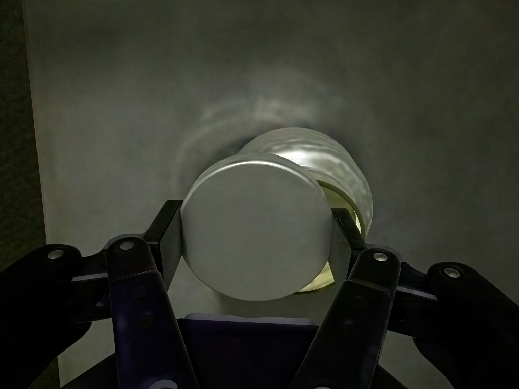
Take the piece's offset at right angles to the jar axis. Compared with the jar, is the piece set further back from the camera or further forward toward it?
Further forward
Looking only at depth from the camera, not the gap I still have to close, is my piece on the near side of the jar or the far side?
It's on the near side.
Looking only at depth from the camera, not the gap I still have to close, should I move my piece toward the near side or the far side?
Toward the far side.
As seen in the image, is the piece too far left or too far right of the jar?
Too far left
